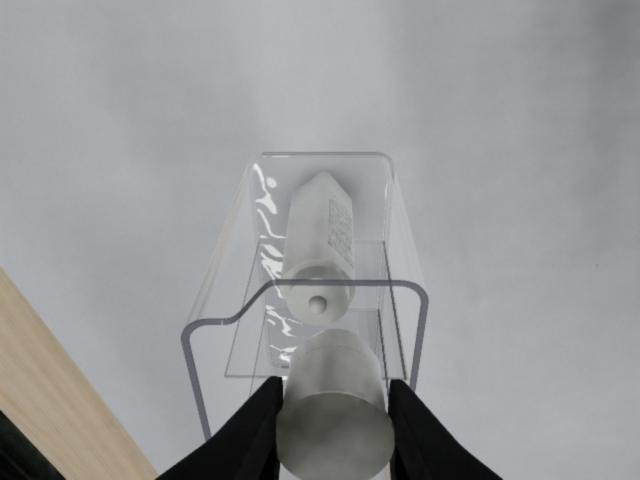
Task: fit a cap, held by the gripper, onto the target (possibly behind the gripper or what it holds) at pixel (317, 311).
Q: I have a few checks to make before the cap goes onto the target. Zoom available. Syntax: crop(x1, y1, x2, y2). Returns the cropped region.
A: crop(200, 250, 430, 480)
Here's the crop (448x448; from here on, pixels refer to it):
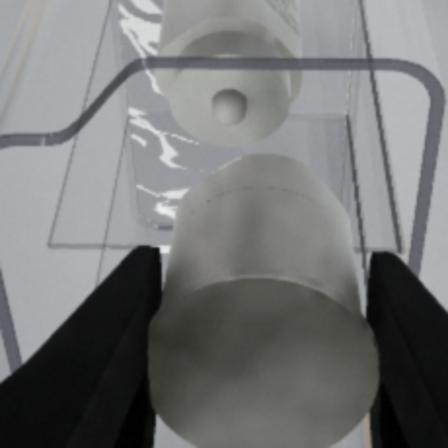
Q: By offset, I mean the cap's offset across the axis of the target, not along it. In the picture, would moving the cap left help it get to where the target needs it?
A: Yes
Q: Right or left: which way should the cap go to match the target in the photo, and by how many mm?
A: Left, 5.4 mm
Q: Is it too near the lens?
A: No
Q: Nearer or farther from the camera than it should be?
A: farther
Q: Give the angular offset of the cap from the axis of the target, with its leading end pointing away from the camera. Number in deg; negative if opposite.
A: 12
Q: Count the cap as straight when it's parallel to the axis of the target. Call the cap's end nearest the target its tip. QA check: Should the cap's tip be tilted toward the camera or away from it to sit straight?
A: The tip should be tilted 12° toward the camera.
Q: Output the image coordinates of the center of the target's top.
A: (228, 118)
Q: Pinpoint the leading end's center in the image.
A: (262, 229)
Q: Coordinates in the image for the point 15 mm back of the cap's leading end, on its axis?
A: (260, 304)
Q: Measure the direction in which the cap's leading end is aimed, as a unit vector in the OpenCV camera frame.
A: [0.04, -0.36, 0.93]
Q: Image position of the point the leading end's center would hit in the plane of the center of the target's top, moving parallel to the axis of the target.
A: (262, 130)
